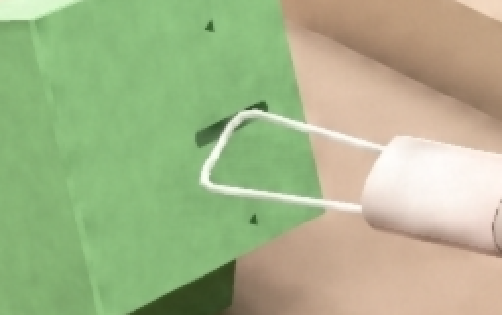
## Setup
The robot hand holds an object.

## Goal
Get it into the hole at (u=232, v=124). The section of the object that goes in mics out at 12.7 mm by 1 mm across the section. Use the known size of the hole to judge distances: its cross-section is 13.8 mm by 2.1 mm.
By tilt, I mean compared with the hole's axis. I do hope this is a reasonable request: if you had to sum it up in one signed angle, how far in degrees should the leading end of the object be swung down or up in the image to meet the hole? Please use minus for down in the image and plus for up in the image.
-8.2°

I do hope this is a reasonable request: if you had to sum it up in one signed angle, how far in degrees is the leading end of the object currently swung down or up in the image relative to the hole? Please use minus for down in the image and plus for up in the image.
+8.2°

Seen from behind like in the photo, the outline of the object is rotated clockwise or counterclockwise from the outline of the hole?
counterclockwise

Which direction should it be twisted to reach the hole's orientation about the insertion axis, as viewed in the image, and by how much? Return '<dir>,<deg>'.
clockwise,35.8

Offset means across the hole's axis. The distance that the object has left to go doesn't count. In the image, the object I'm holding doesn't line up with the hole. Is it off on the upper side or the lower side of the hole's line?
lower

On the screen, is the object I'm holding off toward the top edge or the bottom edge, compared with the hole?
bottom

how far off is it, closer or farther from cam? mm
closer, 4 mm

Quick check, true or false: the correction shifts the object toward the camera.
False

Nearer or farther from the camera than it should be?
nearer

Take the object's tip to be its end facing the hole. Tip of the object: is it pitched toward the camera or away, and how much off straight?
Toward, 4.7°

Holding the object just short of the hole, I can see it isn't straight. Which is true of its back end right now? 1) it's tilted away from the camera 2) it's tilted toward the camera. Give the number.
1

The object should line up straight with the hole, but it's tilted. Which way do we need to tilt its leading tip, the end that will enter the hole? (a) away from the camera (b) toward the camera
a
